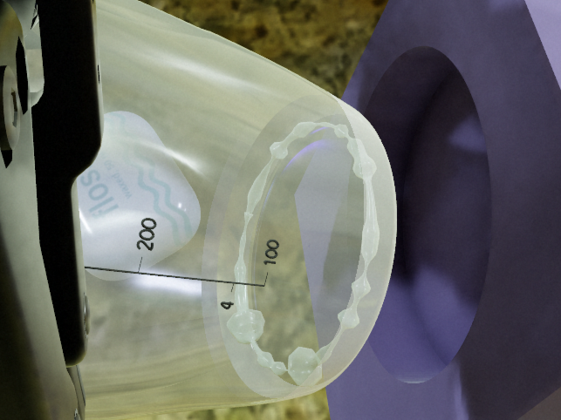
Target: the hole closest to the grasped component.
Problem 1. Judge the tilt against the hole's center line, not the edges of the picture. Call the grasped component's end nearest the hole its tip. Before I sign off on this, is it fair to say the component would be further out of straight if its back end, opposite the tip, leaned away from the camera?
No

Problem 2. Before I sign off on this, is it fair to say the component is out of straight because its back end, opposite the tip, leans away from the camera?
No

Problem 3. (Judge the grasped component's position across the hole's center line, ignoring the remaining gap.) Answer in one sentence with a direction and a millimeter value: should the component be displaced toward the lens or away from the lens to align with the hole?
It should be displaced 14 mm toward the lens.

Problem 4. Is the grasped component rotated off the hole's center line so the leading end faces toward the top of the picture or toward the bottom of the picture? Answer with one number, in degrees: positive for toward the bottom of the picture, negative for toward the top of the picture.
8

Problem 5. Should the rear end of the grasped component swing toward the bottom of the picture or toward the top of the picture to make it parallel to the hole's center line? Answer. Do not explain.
down

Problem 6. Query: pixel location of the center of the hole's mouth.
(405, 213)

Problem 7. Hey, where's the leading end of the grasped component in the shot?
(315, 248)

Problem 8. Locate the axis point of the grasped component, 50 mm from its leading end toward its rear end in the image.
(106, 210)

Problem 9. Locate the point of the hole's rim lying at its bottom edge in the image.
(402, 382)

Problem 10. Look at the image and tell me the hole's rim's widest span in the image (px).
337 px

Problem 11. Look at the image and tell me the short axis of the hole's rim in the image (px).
144 px

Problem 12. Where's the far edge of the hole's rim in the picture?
(346, 214)

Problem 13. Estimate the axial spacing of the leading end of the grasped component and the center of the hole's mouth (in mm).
16 mm

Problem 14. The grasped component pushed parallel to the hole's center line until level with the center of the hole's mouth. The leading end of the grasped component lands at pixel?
(380, 249)

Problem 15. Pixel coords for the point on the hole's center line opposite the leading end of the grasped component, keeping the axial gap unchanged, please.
(337, 211)

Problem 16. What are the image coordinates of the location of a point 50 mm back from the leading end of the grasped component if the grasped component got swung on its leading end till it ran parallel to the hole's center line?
(92, 244)
